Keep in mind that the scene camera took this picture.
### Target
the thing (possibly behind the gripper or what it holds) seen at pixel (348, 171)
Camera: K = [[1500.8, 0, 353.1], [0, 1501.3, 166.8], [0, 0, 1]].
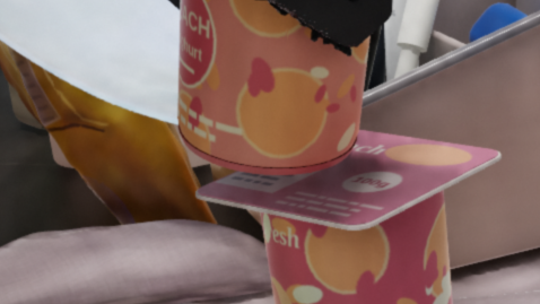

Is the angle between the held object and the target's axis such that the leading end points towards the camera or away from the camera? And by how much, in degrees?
8° away
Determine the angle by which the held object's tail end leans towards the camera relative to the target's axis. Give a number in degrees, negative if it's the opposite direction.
8
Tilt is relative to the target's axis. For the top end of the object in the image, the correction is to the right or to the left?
left
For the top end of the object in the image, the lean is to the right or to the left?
right
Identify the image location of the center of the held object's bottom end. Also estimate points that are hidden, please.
[267, 137]
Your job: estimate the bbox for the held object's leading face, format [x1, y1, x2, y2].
[179, 101, 354, 176]
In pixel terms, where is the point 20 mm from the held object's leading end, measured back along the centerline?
[272, 68]
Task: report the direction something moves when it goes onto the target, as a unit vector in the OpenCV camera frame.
[0.11, 0.94, 0.31]
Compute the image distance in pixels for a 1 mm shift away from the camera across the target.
1.2
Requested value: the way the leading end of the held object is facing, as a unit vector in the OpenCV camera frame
[-0.09, 0.90, 0.43]
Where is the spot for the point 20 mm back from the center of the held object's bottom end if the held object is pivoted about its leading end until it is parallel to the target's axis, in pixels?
[257, 65]
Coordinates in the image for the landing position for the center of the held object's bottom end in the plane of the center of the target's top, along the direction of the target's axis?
[273, 179]
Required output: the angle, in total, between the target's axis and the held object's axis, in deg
14
